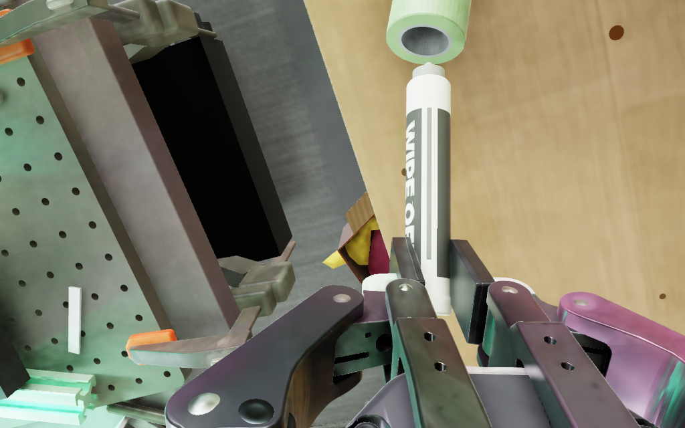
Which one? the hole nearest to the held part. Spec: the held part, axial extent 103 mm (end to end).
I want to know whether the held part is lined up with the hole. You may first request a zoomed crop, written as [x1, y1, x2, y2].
[250, 0, 550, 300]
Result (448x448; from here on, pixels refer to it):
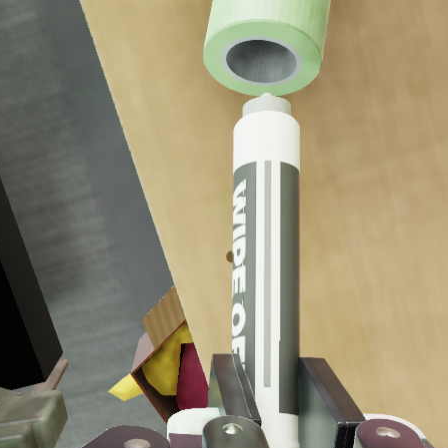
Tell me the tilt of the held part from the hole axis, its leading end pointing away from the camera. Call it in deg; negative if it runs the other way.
-5
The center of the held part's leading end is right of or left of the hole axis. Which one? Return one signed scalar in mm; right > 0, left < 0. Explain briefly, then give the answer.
Leading end at [266, 93], hole at [261, 62]
Gap along the axis ≈ 13.8 mm
Pushed straight in, it lands at [273, 51]
Its miss has a component of 10.5 px right
Scale that way ≈ 3.52 px/mm
Offset = 10.5 / 3.52 = 3.0 mm
Final answer: 3.0
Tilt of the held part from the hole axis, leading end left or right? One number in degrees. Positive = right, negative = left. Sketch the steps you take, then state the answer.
Leading end at [266, 93]
50 mm back along its center line: [265, 267]
If it were straight, that would be at [239, 260]
The difference has a component of 27.7 px right
At about 3.87 px/mm, that's 27.7 / 3.87 = 7.2 mm
Its tail end leans asin(7.2 / 50) = 8° that way, so its leading end points left
Final answer: -8
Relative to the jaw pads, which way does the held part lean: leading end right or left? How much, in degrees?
right, 1 degree
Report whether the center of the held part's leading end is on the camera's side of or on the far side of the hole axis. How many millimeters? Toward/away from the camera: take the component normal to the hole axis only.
camera's side, 5.4 mm
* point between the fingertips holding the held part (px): [263, 389]
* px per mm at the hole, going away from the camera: 2.2
